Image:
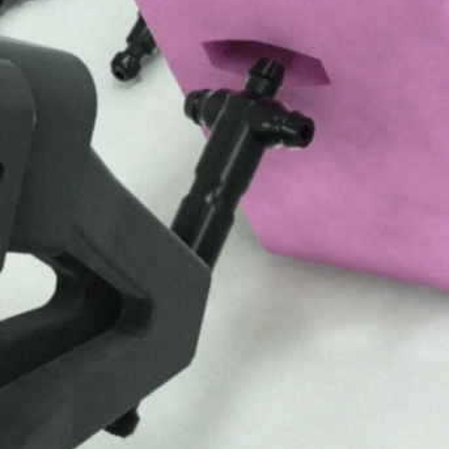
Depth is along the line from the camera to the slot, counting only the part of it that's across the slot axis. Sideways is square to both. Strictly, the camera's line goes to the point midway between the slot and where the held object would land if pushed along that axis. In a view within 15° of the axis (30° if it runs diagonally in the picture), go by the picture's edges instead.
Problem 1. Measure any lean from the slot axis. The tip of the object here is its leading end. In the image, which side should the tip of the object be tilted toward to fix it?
Right

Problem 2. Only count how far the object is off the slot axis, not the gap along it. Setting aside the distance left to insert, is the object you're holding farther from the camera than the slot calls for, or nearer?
Nearer

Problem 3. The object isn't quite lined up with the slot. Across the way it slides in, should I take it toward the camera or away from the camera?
away

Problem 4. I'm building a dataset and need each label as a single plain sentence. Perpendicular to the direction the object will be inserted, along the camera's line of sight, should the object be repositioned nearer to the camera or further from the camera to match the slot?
It should be repositioned further from the camera.

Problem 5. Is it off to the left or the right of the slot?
right

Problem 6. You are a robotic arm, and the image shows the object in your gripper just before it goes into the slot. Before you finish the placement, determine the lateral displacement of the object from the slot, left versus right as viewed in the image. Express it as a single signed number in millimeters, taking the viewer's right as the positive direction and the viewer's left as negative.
+0.9 mm

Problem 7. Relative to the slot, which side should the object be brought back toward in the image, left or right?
Left

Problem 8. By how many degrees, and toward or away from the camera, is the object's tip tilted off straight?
18 degrees, toward the camera.

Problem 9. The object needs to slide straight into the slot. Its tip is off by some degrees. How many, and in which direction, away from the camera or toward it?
18 degrees, toward the camera.

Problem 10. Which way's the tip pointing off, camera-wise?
Toward the camera.
